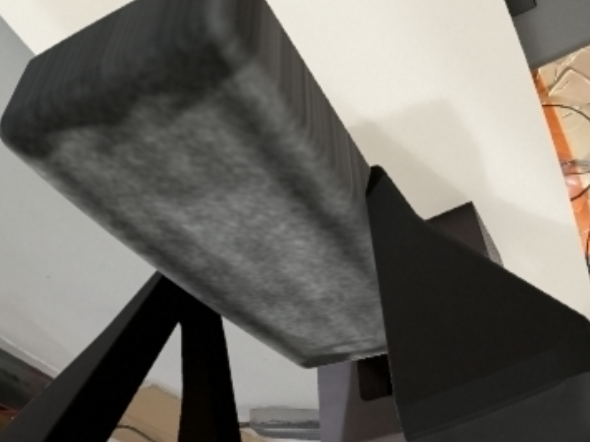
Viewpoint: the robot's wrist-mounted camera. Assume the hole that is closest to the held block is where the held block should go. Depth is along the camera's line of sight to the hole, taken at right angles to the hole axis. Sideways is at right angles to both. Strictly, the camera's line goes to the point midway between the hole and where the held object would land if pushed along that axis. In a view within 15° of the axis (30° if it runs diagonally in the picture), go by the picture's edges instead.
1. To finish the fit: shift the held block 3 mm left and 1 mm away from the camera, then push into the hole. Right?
Not yet. That move goes the wrong way. Swing the held block's back end 7.7° away from the camera, pivoting on its leading end. Turn it 2.7° counterclockwise, as seen from its back end. Move the held block 3 mm right and 1 mm away from the camera. Then push it straight in.
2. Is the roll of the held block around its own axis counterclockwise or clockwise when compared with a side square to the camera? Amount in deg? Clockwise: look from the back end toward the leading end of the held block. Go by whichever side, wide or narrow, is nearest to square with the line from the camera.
35.6° clockwise
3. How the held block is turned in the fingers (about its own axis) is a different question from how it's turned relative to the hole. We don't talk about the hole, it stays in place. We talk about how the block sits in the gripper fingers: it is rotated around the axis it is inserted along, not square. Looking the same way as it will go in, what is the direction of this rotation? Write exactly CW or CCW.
CW
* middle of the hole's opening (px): (419, 359)
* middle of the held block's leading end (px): (371, 328)
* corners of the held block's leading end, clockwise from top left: (302, 316), (439, 280), (450, 339), (305, 371)
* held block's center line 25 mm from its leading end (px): (339, 296)
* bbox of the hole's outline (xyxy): [355, 312, 490, 403]
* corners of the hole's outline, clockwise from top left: (355, 353), (477, 312), (490, 363), (360, 403)
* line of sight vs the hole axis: 30.6°
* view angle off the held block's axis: 28.6°
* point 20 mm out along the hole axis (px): (396, 337)
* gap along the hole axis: 35 mm
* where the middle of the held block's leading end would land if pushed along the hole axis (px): (414, 366)
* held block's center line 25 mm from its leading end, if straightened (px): (331, 290)
